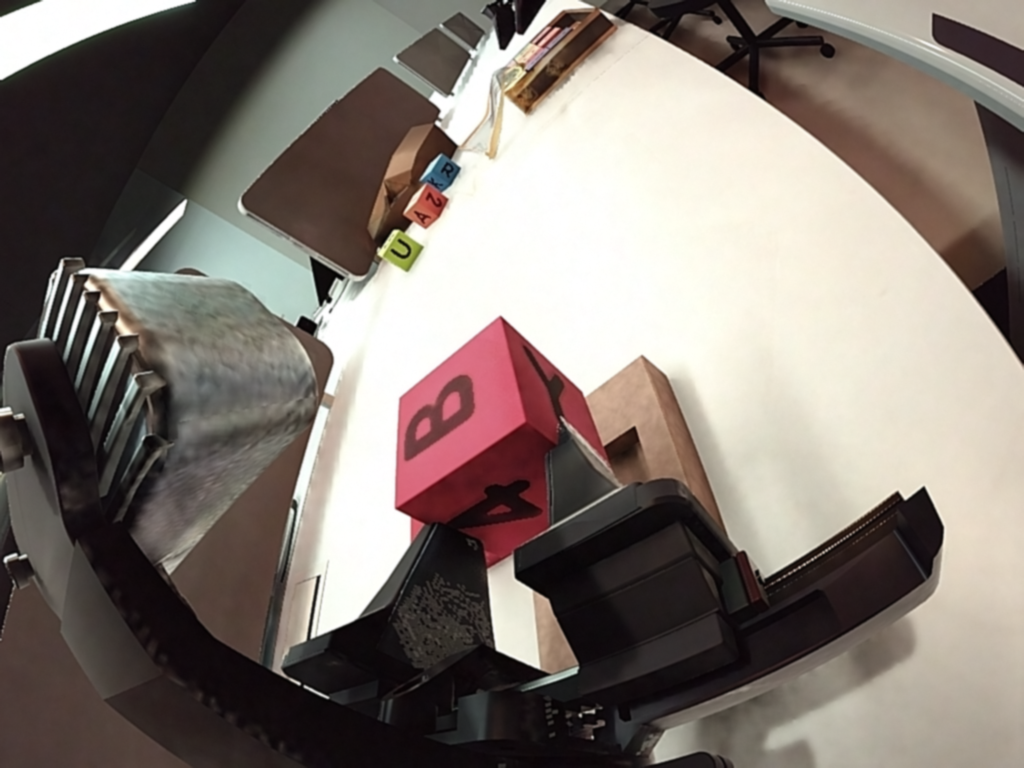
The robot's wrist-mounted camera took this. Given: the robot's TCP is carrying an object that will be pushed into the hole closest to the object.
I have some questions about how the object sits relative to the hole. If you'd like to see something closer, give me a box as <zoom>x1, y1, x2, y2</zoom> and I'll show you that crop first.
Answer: <zoom>290, 240, 770, 720</zoom>
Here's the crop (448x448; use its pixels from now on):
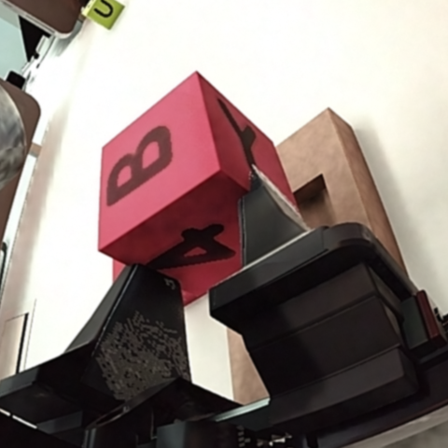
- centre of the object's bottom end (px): [237, 217]
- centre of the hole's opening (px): [287, 251]
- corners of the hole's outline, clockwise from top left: [237, 228], [322, 172], [354, 280], [250, 328]
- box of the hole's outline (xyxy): [237, 172, 354, 328]
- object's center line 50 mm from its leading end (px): [147, 155]
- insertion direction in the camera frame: [0.74, 0.44, 0.51]
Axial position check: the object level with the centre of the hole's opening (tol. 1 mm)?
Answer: no
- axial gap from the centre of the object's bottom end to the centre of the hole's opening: 35.4 mm
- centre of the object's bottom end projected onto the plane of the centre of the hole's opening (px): [291, 242]
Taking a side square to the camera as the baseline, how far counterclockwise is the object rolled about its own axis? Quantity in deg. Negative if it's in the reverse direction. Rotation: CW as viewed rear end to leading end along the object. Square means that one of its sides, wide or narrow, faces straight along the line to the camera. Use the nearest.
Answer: -33
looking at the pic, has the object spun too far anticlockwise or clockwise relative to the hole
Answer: anticlockwise
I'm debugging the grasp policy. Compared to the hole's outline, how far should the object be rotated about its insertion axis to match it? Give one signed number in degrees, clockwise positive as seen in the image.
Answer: 6°
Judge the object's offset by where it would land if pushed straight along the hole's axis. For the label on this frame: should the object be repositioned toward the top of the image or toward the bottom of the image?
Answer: Bottom
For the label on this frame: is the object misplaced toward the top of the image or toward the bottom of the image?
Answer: Top
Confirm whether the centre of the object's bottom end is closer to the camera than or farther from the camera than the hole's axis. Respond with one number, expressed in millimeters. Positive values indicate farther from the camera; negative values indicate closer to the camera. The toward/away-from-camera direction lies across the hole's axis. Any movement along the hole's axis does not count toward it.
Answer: -0.1
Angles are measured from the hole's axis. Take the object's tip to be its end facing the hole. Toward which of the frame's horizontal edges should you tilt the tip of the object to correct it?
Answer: Toward the top edge
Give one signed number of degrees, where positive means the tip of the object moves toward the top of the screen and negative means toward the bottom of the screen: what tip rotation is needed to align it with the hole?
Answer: 6
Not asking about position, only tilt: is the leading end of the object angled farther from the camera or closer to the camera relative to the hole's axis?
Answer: farther
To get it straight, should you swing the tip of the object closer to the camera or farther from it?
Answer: closer
